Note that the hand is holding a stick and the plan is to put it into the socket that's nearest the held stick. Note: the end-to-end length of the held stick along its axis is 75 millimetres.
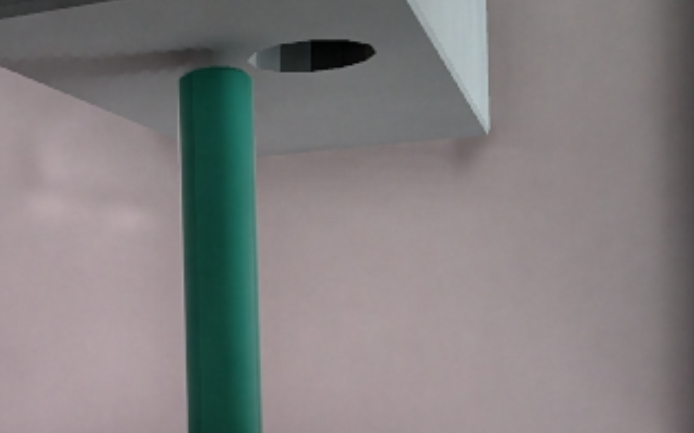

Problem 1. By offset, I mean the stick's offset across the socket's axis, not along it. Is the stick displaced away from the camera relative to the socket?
No
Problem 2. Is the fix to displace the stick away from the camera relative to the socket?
Yes
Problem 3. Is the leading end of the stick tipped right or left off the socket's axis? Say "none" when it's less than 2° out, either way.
none
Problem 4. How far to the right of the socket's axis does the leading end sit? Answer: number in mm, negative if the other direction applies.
-6.5
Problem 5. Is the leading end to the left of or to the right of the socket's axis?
left
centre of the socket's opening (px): [311, 56]
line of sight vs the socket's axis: 76°
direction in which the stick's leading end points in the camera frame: [-0.03, -1.00, 0.03]
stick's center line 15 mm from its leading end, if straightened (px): [222, 302]
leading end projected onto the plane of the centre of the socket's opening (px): [213, 53]
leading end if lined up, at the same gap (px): [312, 78]
